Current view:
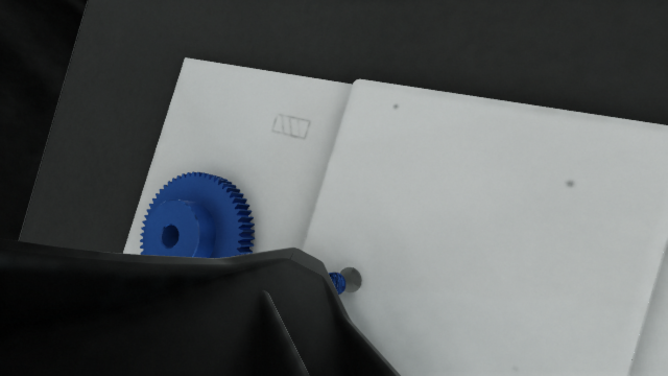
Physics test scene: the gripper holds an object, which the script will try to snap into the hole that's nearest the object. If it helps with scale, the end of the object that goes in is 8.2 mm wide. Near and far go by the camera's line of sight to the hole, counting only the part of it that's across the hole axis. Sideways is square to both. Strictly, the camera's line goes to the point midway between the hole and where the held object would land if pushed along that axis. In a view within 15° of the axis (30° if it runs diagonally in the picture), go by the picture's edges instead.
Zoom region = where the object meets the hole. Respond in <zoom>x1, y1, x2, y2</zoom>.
<zoom>290, 230, 400, 340</zoom>
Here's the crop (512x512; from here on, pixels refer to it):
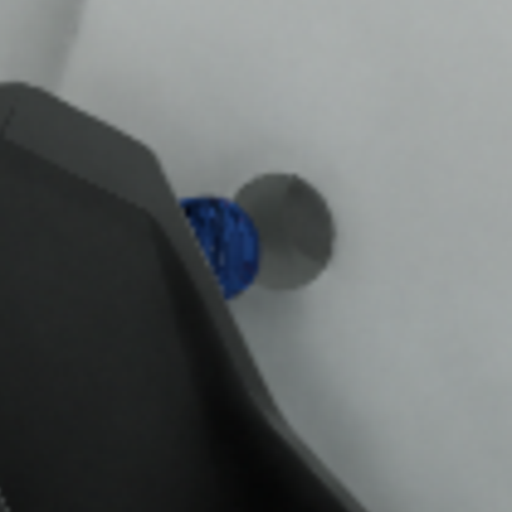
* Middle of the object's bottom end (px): (213, 248)
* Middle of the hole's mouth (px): (278, 232)
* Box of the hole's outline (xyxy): [225, 174, 332, 290]
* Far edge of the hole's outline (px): (228, 249)
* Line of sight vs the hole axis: 21°
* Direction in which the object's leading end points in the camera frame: [0.47, 0.14, 0.87]
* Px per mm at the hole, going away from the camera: 11.8
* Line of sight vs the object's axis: 29°
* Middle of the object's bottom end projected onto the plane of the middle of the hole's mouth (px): (237, 240)

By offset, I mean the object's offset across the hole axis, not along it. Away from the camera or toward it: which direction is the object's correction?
Toward the camera.

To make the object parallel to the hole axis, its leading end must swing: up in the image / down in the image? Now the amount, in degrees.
Unclear from this view: probably between 24° up and 8° down. A closer look or another angle would help.

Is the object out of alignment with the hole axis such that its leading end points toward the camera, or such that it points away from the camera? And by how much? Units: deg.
Can't tell exactly from this view: probably between 23° toward and 9° away. A closer look or another angle would help.
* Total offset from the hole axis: 4 mm
